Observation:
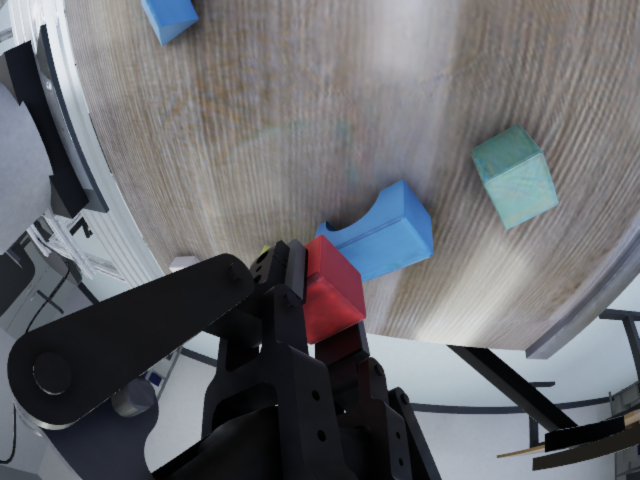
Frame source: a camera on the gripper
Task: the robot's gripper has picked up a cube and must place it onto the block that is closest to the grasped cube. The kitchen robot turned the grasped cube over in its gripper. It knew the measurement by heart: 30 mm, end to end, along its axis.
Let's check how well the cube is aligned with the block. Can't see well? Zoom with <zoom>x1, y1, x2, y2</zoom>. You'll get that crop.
<zoom>180, 30, 560, 410</zoom>
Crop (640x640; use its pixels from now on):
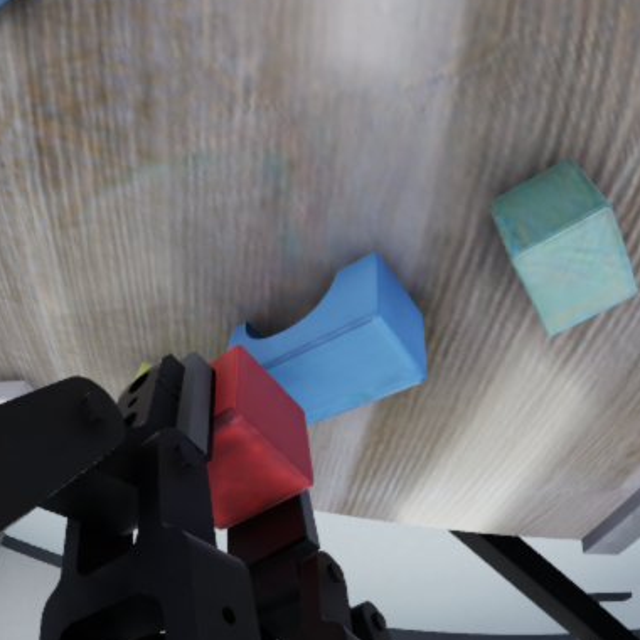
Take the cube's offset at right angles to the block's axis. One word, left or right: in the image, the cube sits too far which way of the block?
left
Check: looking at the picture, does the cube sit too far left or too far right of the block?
Too far left
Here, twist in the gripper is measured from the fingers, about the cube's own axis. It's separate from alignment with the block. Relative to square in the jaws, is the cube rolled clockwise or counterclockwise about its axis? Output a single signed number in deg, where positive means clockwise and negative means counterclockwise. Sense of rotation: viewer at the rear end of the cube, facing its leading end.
0
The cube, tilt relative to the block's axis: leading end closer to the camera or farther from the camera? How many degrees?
Farther, 15 deg
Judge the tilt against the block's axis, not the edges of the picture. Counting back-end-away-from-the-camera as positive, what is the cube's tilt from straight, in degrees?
-15 degrees
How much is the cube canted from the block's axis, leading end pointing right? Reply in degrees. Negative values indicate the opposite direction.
-9
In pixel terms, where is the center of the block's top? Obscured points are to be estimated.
(316, 387)
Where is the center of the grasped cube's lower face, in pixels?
(232, 403)
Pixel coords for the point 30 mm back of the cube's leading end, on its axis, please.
(226, 481)
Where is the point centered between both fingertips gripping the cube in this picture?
(221, 437)
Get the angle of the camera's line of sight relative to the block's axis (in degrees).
48 deg
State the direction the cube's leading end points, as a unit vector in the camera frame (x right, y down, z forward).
[0.04, -0.51, 0.86]
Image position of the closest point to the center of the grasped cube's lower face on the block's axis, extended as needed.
(310, 425)
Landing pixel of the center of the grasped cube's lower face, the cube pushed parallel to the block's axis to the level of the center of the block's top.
(243, 367)
